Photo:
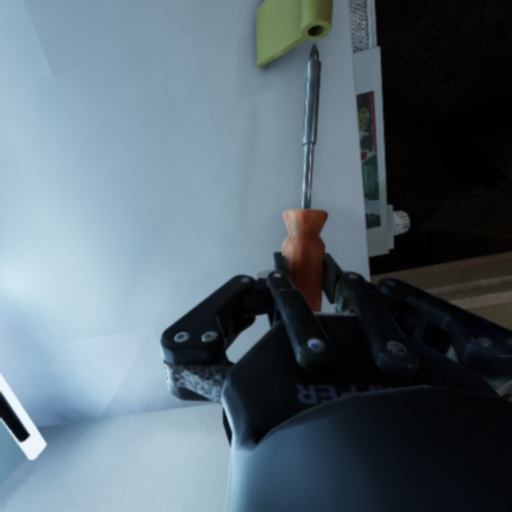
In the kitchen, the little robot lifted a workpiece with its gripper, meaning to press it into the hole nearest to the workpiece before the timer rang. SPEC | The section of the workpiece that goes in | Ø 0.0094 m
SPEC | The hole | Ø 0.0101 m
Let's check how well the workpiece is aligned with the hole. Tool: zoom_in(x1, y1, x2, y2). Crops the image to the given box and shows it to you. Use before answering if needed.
zoom_in(270, 20, 370, 120)
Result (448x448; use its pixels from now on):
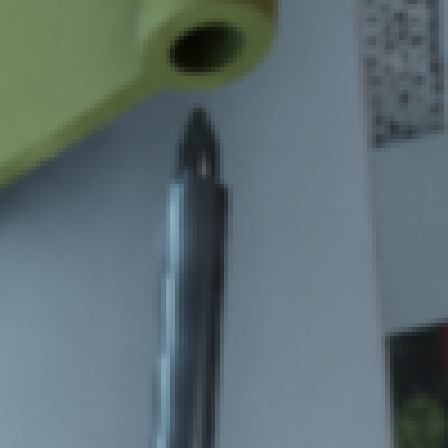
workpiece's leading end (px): (199, 108)
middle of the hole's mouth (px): (206, 49)
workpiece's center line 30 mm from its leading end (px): (186, 344)
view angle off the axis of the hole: 62 degrees

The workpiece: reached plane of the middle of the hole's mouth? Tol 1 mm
no
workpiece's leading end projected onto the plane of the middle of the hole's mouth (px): (202, 51)

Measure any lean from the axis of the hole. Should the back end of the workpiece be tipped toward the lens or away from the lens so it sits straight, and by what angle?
Away from the lens, 7°

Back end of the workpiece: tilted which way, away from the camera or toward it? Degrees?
Toward the camera, 7°
